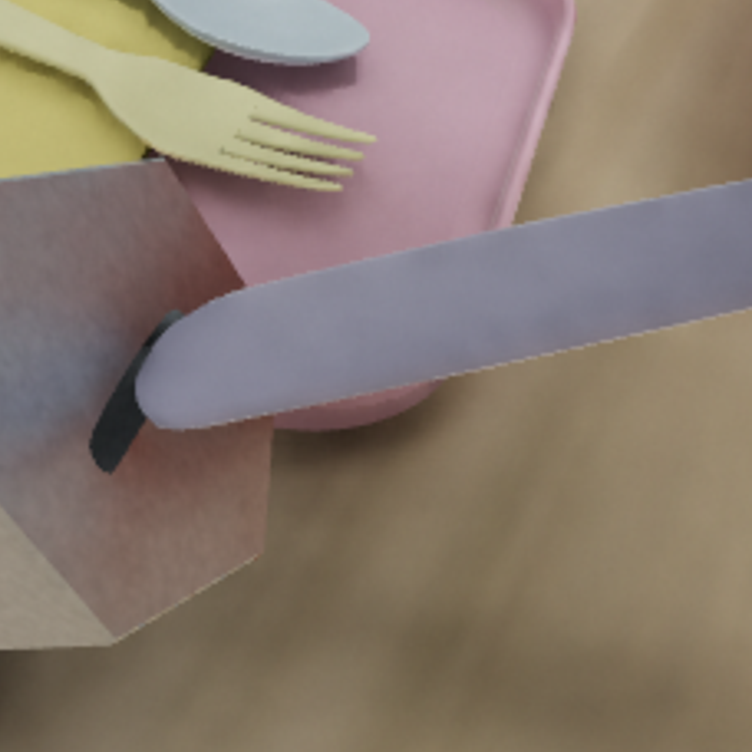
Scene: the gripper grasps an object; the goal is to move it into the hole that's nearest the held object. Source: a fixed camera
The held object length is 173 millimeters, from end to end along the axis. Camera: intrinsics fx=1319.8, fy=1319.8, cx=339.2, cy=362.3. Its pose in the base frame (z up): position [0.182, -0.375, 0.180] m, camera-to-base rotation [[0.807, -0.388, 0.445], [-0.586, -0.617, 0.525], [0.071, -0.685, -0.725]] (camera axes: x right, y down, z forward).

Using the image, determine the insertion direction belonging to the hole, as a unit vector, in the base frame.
[-0.49, 0.68, -0.55]
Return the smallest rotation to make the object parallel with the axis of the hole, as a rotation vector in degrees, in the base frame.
[0, 0, 0]
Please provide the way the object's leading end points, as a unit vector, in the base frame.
[-0.49, 0.68, -0.55]
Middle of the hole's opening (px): (142, 384)
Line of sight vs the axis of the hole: 49.0°
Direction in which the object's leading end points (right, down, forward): [-0.83, 0.15, 0.54]
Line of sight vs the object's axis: 49.3°
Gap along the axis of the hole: 2.9 mm
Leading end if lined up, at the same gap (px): (163, 380)
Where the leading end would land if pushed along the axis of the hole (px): (129, 367)
